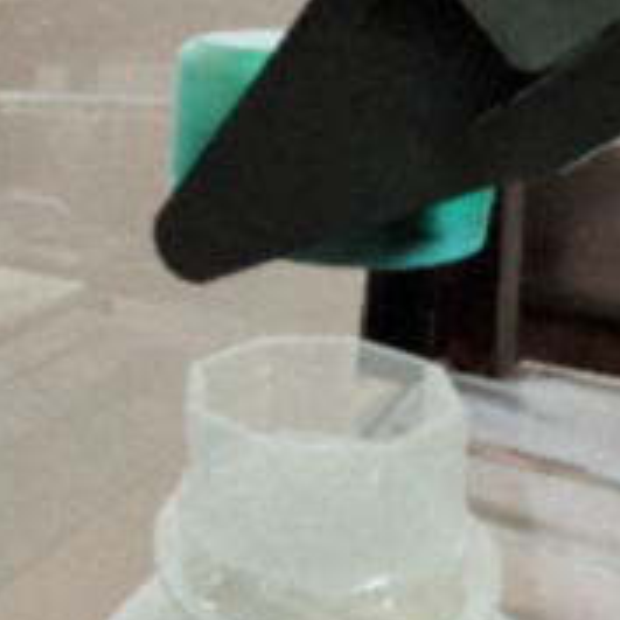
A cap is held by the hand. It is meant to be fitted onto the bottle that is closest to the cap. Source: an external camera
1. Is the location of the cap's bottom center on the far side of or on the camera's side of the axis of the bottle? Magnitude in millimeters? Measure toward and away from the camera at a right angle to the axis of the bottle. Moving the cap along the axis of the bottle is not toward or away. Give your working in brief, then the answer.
Bottom at (318, 217), bottle at (316, 385)
Gap along the axis ≈ 12.9 mm
Pushed straight on, it lands at (319, 335)
Its miss has a component of 49.5 px away from the camera
Scale that way ≈ 4.04 px/mm
Offset = 49.5 / 4.04 = 12.3 mm
Final answer: 12.3 mm to the far side
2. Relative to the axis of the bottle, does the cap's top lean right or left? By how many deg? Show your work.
Bottom at (318, 217)
10 mm back along its center line: (330, 121)
If it were straight, that would be at (317, 120)
The difference has a component of 12.0 px right
At about 10.53 px/mm, that's 12.0 / 10.53 = 1.1 mm
Its top leans asin(1.1 / 10) = 6° that way, so its bottom points left
Final answer: 6 degrees right
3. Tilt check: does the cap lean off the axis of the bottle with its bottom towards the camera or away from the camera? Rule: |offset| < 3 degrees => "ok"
ok
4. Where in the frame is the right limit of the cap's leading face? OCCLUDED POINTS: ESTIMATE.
(482, 233)
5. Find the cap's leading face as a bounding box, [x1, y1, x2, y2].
[168, 179, 482, 271]
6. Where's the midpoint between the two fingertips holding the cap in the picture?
(228, 225)
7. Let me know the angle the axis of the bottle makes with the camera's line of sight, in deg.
65
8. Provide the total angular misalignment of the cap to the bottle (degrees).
7
